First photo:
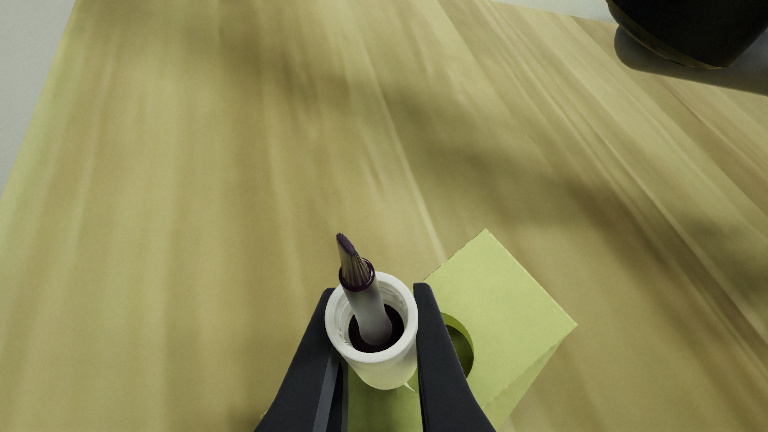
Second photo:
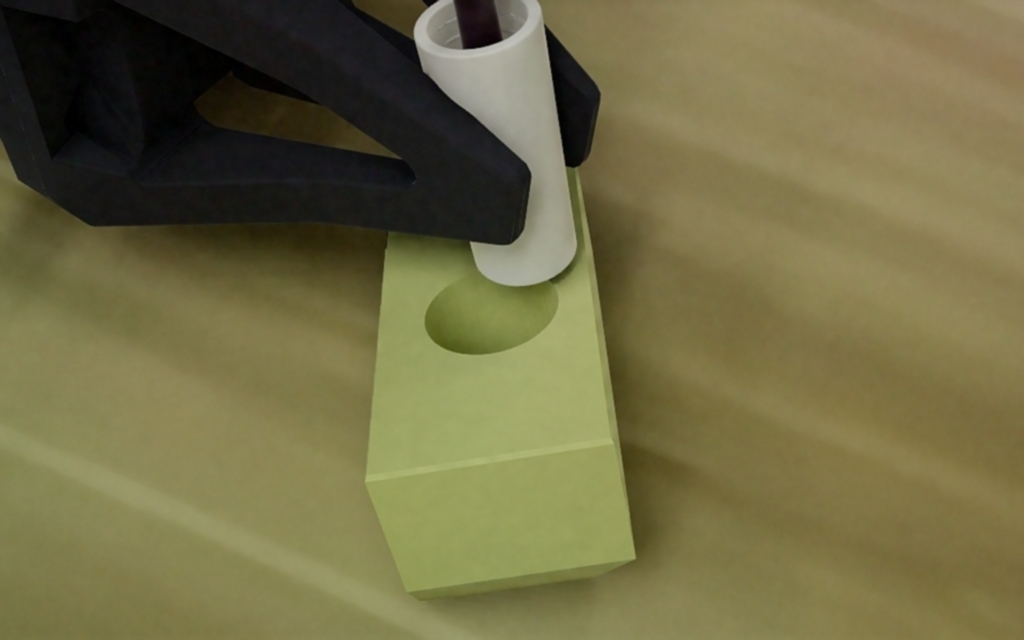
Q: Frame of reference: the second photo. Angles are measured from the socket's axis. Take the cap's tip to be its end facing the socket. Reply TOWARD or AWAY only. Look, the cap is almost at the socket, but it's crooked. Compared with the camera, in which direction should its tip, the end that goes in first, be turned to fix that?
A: TOWARD
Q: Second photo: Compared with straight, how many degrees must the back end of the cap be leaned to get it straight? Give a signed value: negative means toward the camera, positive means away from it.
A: +6°
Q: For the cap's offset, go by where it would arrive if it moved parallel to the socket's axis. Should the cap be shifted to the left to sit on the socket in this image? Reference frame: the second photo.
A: Yes
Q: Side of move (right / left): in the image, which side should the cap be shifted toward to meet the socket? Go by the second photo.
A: Left
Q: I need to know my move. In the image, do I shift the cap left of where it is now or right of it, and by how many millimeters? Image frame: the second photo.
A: Left of it, 7.1 mm
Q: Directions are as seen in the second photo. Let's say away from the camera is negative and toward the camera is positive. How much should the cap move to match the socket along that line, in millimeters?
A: +8.5 mm
